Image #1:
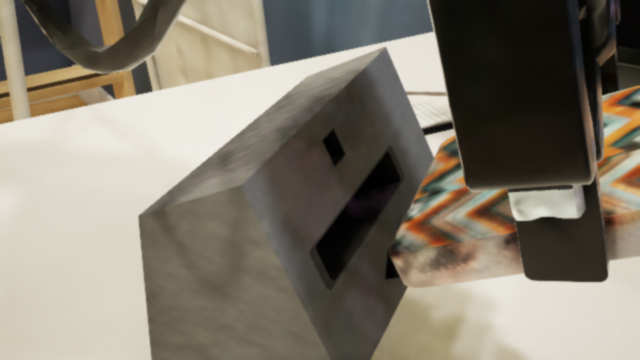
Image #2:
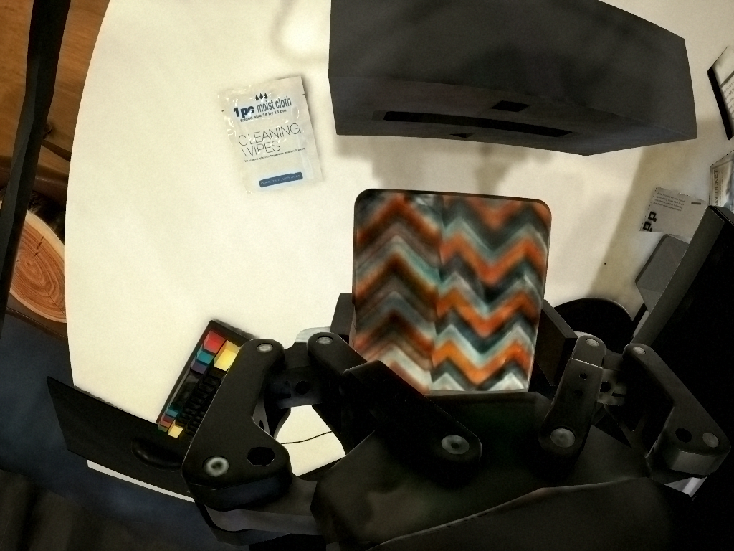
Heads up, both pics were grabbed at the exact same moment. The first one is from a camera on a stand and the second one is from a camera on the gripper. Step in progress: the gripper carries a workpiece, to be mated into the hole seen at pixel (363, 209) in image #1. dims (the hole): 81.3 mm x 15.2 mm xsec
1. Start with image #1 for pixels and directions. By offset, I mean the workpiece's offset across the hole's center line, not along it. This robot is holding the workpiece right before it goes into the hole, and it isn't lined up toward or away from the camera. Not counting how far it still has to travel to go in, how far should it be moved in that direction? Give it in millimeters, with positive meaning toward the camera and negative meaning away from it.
-11 mm
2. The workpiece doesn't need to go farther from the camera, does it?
Yes, it does.
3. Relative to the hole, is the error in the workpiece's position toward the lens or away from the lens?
Toward the lens
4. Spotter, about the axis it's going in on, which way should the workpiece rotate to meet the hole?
Clockwise
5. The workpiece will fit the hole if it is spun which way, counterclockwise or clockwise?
clockwise
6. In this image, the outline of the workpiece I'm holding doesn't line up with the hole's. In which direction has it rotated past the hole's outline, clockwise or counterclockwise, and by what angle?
Counterclockwise, 5°.
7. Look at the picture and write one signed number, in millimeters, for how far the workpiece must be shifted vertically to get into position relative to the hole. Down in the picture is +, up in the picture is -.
-4 mm
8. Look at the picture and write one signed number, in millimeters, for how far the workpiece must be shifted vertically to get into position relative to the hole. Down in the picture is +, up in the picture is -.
-4 mm
